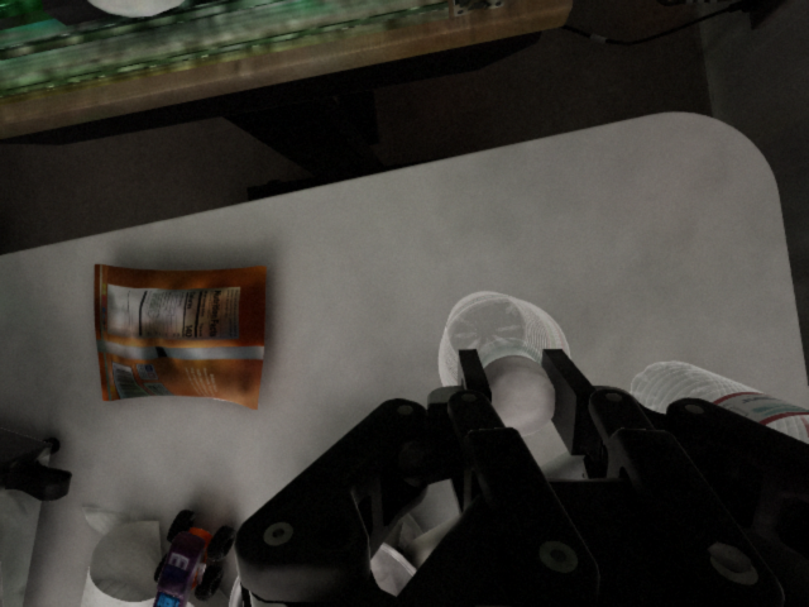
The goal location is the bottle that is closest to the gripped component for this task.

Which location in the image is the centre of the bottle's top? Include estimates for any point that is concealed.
(511,379)

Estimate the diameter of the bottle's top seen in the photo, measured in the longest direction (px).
73 px

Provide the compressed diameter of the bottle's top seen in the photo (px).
68 px

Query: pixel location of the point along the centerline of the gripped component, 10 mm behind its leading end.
(517,403)

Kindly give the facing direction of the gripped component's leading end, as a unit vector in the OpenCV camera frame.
[0.04, -0.30, 0.95]

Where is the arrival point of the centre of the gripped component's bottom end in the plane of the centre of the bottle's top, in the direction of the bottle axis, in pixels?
(507,381)

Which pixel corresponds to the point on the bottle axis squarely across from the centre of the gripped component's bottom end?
(515,387)

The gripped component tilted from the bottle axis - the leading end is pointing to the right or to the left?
left

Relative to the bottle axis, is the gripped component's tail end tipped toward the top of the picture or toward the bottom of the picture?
down

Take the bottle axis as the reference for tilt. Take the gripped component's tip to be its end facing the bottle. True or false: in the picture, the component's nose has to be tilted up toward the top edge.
False
